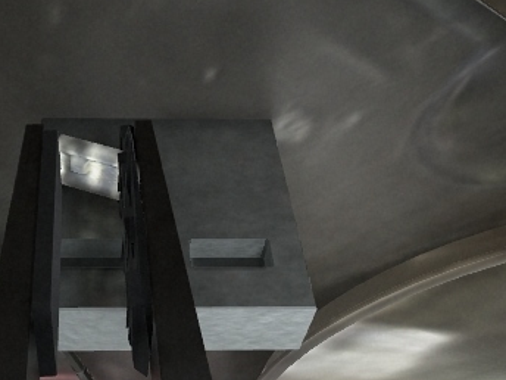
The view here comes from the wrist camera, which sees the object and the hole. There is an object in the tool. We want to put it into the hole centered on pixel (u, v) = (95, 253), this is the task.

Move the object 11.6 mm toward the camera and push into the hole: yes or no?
No. Roll the object 21 degrees counterclockwise, as seen from its tail end. Then make that move, and guide it straight in.
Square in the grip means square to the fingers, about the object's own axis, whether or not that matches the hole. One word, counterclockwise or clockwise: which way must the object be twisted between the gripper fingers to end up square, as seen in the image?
counterclockwise
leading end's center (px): [92, 186]
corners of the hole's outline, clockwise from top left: [54, 239], [136, 239], [137, 267], [53, 267]
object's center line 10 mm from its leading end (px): [91, 157]
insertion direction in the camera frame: [-0.02, 0.71, 0.70]
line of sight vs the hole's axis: 33 degrees
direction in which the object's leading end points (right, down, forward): [0.01, 0.72, 0.69]
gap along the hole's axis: 9.2 mm
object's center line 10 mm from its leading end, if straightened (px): [92, 157]
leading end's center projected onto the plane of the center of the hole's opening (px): [92, 210]
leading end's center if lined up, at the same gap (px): [95, 229]
